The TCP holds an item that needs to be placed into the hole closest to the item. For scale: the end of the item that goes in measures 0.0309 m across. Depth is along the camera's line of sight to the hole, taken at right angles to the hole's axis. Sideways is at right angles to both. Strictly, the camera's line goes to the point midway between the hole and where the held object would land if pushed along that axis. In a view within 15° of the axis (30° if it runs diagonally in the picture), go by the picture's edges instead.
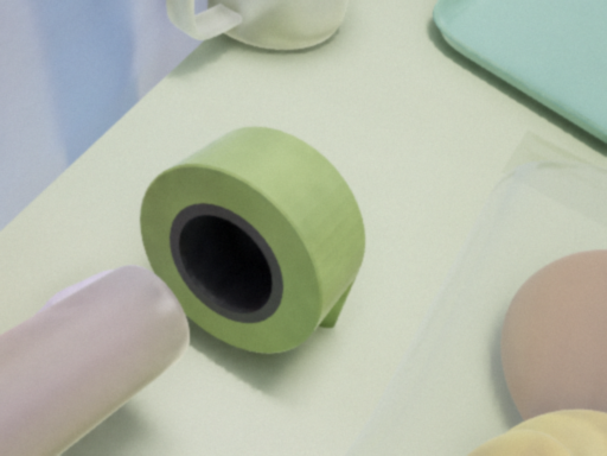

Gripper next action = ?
Tilt the item's back end 6° down in the image, pivoting on its leading end. Shift the item 4 mm down in the image. Then slide it straight in.
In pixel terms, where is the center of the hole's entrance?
[223, 266]
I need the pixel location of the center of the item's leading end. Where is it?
[154, 310]
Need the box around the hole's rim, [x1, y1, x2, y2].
[179, 215, 271, 313]
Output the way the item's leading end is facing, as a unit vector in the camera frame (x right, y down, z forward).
[0.57, -0.41, 0.71]
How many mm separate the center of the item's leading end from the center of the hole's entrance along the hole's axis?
28 mm
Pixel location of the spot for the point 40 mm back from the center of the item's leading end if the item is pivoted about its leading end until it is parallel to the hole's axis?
[36, 413]
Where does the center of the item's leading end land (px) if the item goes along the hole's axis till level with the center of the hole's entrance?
[214, 258]
